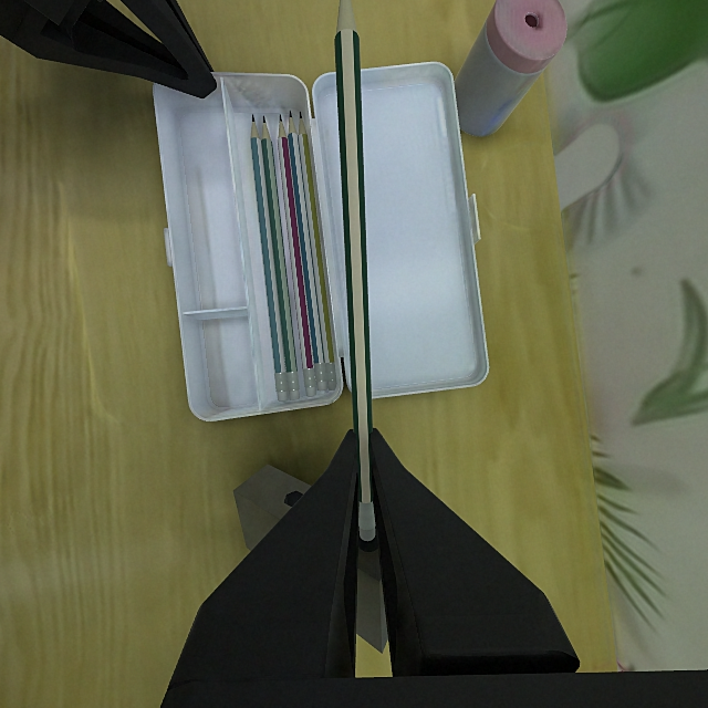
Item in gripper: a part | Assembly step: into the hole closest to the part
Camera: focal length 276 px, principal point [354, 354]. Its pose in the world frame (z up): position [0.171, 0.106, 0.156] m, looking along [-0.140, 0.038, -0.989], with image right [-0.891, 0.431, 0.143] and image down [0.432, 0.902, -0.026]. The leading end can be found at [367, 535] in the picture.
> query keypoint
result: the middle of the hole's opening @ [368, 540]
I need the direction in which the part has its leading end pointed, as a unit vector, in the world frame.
[0.36, 0.91, -0.21]
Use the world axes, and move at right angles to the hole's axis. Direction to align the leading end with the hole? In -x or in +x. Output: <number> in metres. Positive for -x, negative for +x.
0.0003
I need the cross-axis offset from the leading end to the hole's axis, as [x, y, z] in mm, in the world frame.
[-0.3, 0.2, 0.1]
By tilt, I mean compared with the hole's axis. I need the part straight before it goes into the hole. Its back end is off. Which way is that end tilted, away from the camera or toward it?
Away from the camera.
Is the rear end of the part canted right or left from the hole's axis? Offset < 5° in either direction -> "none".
none
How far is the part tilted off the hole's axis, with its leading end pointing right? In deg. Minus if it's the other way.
-1
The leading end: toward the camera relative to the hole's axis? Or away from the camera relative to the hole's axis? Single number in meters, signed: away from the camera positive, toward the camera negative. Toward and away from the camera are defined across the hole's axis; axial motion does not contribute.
0.0001
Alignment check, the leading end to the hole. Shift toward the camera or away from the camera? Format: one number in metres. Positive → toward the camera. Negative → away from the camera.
0.0001
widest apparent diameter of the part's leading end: 16 px
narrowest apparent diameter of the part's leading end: 13 px
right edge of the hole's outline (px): [381, 539]
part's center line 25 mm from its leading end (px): [365, 482]
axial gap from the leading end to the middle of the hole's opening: 0.0024 m
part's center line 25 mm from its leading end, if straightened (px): [365, 487]
